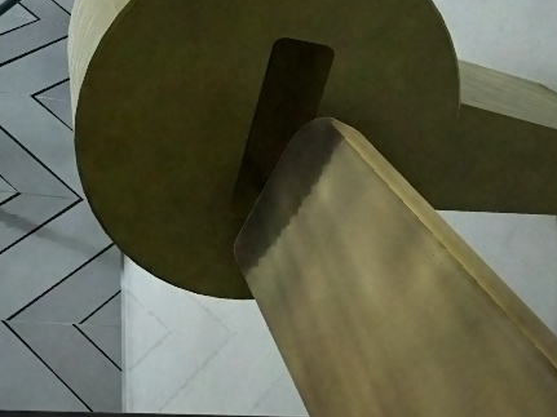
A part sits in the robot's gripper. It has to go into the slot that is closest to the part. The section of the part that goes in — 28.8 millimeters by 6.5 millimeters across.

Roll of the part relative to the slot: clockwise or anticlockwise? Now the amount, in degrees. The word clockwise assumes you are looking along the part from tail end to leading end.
16° clockwise

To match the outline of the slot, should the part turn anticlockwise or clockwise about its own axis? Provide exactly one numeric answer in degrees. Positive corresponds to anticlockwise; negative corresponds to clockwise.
16

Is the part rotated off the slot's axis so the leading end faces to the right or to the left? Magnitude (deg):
2° right

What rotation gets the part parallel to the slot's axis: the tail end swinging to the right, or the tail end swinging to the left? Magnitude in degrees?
2° right

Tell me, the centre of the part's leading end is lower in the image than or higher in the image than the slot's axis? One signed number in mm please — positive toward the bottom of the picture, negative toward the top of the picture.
6.1

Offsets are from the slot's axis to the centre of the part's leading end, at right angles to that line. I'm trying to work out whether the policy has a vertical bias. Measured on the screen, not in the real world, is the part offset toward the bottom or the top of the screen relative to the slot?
Bottom

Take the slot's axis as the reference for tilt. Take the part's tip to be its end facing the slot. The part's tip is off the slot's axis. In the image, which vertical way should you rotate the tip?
Up
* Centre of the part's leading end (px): (285, 177)
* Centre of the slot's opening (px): (280, 134)
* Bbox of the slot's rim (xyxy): [226, 35, 336, 223]
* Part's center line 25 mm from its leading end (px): (332, 252)
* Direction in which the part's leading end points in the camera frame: [-0.22, -0.35, 0.91]
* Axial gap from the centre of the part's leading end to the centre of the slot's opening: 4.2 mm
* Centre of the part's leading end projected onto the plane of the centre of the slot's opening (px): (278, 166)
